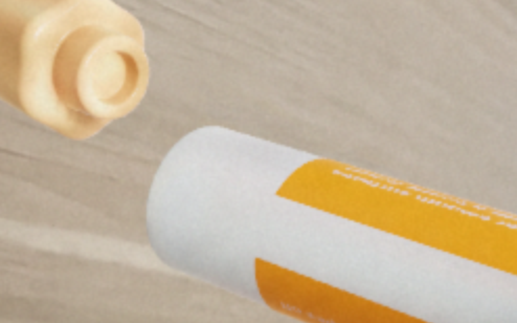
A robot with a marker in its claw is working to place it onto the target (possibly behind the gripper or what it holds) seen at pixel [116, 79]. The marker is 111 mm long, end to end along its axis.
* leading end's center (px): (199, 198)
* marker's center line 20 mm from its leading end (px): (333, 246)
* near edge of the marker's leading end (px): (150, 179)
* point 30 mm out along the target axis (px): (286, 147)
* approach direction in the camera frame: [-0.75, -0.33, 0.58]
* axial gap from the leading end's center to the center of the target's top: 1.71 cm

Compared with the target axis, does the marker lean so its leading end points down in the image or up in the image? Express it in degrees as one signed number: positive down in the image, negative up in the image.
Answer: +4

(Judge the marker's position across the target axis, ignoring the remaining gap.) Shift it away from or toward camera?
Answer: Toward

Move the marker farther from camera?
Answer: No

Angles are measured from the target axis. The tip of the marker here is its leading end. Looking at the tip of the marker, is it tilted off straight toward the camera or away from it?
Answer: Toward

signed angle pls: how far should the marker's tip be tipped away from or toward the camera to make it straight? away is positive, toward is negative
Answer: +4°

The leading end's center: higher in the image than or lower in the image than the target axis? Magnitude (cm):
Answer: 0.92 cm lower
